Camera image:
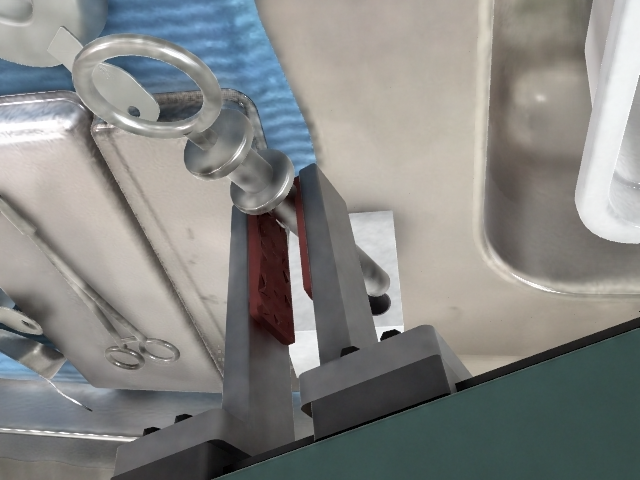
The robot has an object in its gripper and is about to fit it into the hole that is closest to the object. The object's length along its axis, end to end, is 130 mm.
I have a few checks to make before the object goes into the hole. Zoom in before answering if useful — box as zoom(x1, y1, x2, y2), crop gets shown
zoom(330, 240, 450, 360)
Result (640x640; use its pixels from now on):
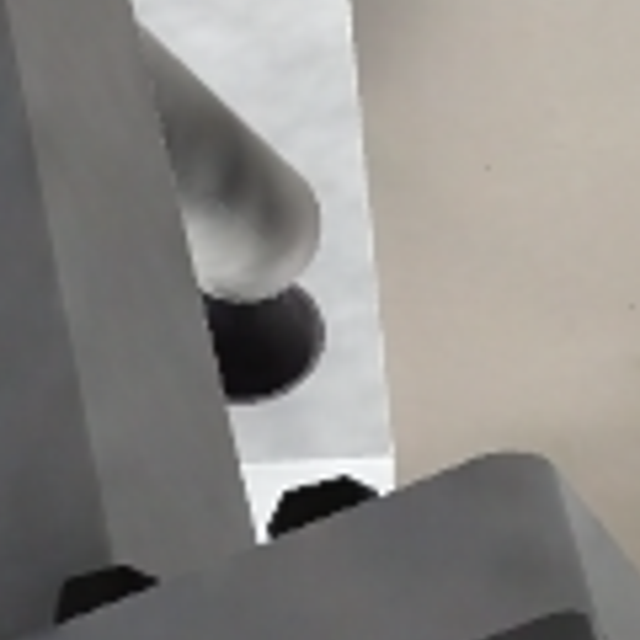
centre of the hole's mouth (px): (237, 334)
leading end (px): (260, 239)
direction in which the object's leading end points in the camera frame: [0.48, 0.40, 0.78]
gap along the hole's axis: 18.6 mm
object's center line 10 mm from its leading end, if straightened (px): (253, 146)
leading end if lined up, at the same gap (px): (224, 177)
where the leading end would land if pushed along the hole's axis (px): (272, 395)
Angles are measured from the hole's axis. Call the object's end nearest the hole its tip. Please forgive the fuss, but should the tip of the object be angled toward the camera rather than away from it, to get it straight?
Yes
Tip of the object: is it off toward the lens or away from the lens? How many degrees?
Away from the lens, 14°
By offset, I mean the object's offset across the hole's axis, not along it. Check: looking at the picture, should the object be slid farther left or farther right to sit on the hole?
Farther left
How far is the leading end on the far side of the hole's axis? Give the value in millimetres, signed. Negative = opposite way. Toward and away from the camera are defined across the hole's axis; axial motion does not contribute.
-5.4
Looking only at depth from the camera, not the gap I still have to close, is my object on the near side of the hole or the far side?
It's on the near side.
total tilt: 26 deg
